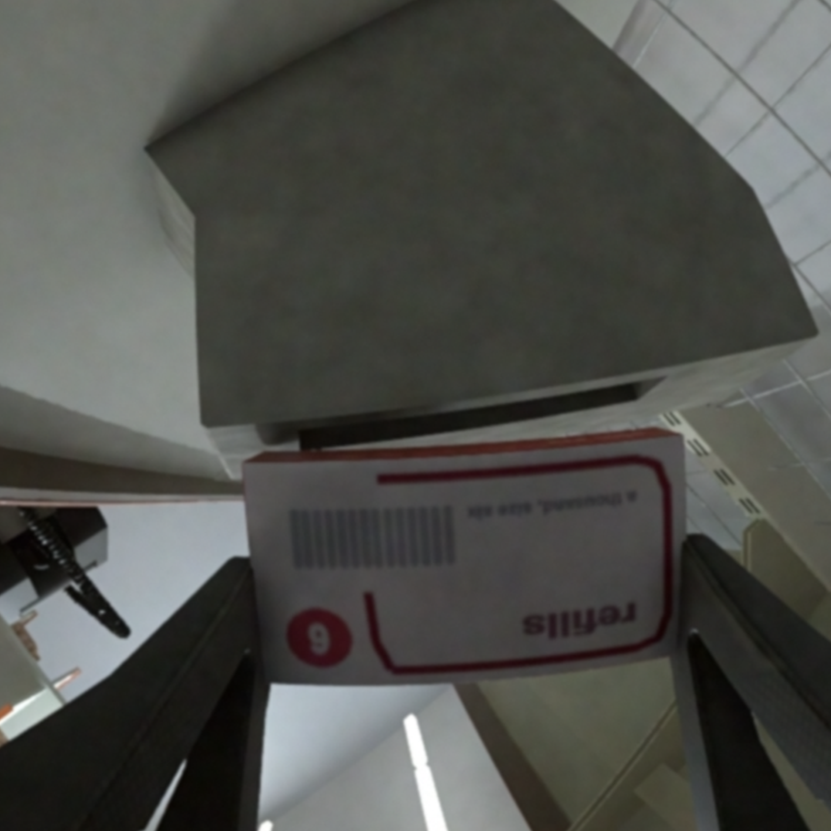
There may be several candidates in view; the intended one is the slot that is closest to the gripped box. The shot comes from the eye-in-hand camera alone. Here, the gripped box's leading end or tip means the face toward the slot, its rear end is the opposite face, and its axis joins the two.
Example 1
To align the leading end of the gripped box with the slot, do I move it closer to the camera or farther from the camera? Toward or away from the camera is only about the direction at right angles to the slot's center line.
Farther
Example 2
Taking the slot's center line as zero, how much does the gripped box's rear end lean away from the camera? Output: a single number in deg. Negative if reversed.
19
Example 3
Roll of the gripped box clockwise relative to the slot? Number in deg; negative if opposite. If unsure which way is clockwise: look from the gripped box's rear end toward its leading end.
-13
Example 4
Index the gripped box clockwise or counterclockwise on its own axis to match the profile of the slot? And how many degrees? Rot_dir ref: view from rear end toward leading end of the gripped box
13° clockwise
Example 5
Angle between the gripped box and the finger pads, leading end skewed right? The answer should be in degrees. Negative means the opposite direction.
-1
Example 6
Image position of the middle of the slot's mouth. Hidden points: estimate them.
(491, 416)
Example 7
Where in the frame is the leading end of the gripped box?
(463, 448)
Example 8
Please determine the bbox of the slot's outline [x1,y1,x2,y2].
[298, 375, 669, 451]
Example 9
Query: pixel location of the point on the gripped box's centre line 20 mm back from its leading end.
(470, 573)
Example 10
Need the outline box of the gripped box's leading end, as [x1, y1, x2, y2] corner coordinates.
[240, 426, 684, 461]
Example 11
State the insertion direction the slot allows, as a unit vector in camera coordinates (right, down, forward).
[-0.20, -0.85, 0.48]
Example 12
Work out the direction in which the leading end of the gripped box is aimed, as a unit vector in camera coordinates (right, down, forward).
[-0.06, -0.99, 0.16]
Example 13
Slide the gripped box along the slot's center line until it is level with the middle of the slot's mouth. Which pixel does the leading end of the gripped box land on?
(454, 403)
